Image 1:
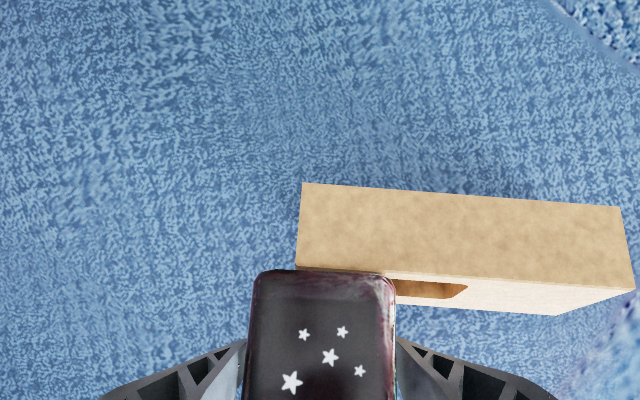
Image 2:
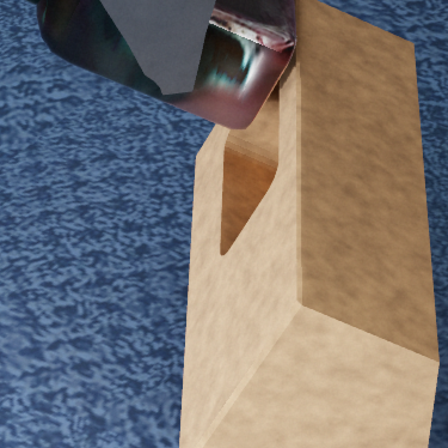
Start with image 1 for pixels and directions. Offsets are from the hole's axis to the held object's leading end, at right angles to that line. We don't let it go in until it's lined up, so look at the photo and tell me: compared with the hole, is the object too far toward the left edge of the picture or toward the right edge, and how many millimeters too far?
Toward the left edge, 18.6 mm

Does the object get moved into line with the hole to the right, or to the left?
right

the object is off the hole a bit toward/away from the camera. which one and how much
toward, 10.8 mm

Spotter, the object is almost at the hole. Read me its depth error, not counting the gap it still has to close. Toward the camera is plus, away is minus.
+10.8 mm

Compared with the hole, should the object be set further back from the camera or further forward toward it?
Further back
